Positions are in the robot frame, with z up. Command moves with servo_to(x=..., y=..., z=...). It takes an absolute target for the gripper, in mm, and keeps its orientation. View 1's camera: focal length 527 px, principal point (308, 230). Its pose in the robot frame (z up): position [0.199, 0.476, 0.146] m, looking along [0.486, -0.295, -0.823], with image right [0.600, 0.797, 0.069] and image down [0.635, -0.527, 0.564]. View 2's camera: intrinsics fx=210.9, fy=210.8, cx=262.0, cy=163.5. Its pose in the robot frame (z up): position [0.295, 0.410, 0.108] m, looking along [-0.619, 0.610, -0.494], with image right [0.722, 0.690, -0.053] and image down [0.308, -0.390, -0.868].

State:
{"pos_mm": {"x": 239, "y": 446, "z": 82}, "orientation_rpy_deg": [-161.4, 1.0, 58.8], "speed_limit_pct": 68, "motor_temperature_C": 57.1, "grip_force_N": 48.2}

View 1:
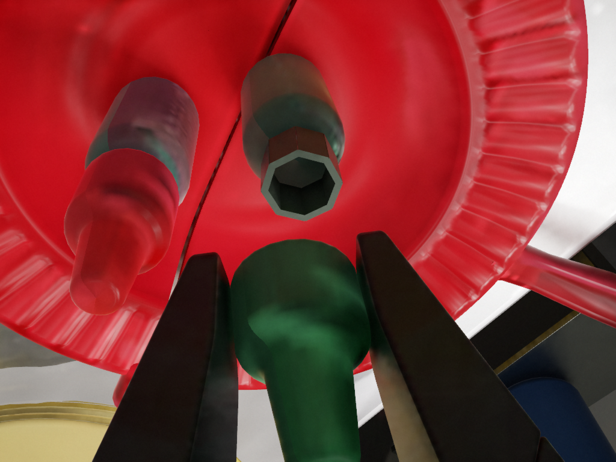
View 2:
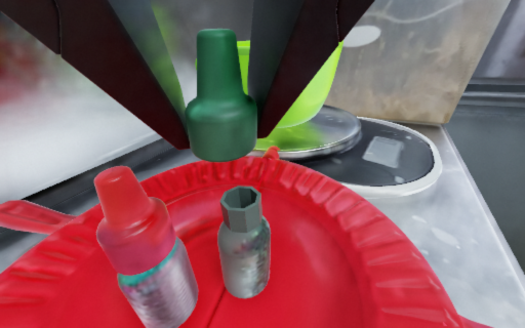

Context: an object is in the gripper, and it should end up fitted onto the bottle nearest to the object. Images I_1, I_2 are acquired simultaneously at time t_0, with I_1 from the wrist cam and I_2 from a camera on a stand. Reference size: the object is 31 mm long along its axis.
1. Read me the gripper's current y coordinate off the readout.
446
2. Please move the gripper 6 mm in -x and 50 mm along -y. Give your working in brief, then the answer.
Now at {"x": 239, "y": 446, "z": 82}
Move by {"x": -6, "y": -50, "z": 0}
x: 239 - 6 = 233
y: 446 - 50 = 396
z: 82 + 0 = 82
Final answer: servo_to(x=233, y=396, z=82)
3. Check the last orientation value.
[-161.4, 1.0, 58.8]
